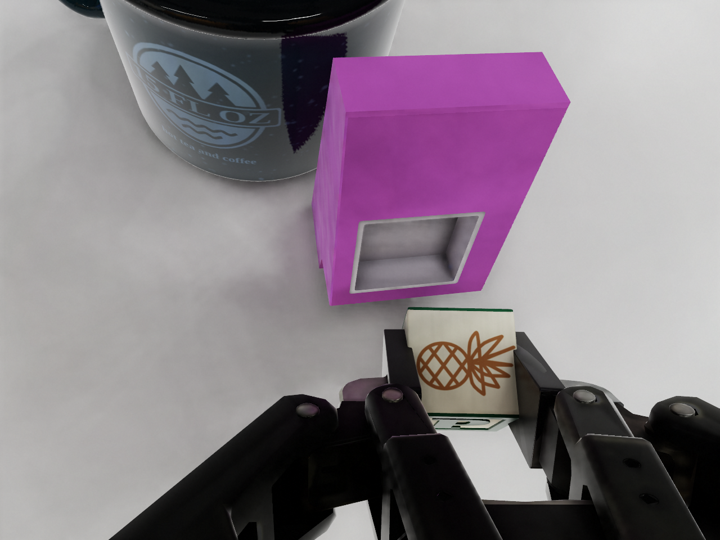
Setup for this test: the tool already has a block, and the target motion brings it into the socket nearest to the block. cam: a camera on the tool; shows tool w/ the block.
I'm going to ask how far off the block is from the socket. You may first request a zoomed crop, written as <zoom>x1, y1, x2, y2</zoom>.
<zoom>260, 140, 590, 470</zoom>
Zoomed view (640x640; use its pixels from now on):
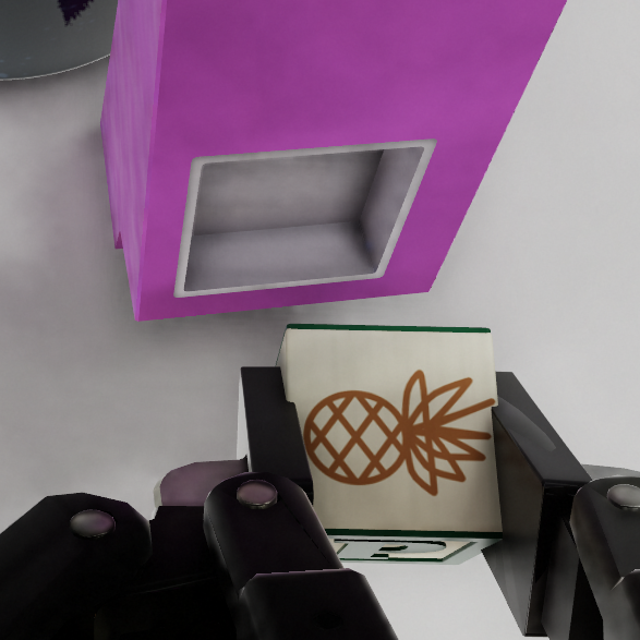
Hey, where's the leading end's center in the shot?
x=372, y=355
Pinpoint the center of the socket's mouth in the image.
x=296, y=223
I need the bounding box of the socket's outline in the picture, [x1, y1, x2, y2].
[183, 146, 425, 292]
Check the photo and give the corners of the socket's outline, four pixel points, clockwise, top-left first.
x=202, y=163, x=425, y=146, x=375, y=273, x=183, y=292
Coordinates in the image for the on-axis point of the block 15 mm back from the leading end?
x=377, y=451
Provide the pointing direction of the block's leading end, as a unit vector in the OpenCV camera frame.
[0.02, -0.93, 0.38]
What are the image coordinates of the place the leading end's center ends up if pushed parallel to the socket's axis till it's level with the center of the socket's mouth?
x=341, y=248
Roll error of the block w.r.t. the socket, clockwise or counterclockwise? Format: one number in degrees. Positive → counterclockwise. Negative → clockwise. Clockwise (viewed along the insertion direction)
+5
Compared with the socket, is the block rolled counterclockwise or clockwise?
counterclockwise
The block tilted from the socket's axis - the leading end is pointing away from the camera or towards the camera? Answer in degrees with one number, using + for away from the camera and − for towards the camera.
-9
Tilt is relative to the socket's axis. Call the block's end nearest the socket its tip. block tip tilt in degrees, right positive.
13
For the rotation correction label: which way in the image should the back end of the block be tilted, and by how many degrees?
Right, 13°
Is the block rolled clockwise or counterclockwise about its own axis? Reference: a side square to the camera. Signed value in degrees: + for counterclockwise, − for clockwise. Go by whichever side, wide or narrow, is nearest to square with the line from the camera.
-10
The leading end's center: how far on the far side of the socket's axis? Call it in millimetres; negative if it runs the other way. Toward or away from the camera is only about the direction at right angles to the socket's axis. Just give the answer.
+10.6
